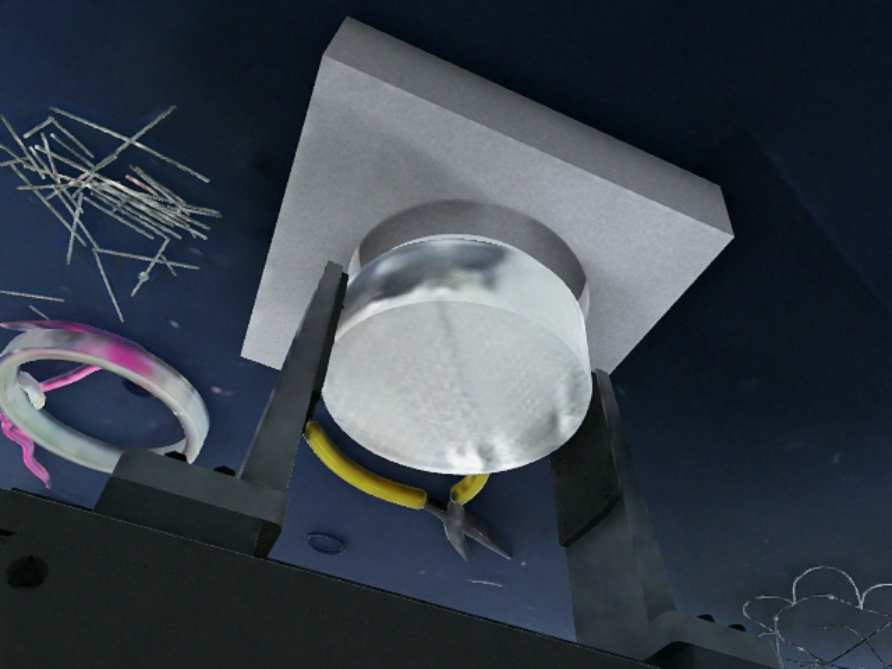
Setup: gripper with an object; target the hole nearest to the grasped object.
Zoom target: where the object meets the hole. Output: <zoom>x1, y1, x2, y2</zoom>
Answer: <zoom>320, 70, 730, 480</zoom>
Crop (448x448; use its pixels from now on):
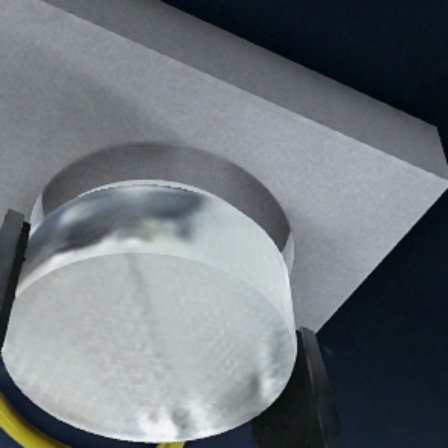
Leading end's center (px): (151, 273)
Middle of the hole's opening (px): (159, 254)
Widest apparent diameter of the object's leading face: 234 px
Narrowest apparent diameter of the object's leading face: 168 px
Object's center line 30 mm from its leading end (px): (144, 361)
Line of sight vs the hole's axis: 42°
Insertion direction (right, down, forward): [0.13, -0.70, 0.71]
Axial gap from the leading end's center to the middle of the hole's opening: 8.1 mm
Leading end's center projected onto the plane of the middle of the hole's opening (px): (154, 253)

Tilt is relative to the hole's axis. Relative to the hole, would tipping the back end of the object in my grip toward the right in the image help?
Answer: No

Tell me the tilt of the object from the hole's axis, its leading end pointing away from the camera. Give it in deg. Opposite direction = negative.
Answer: 0
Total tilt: 3°
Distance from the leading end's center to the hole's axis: 1.2 mm
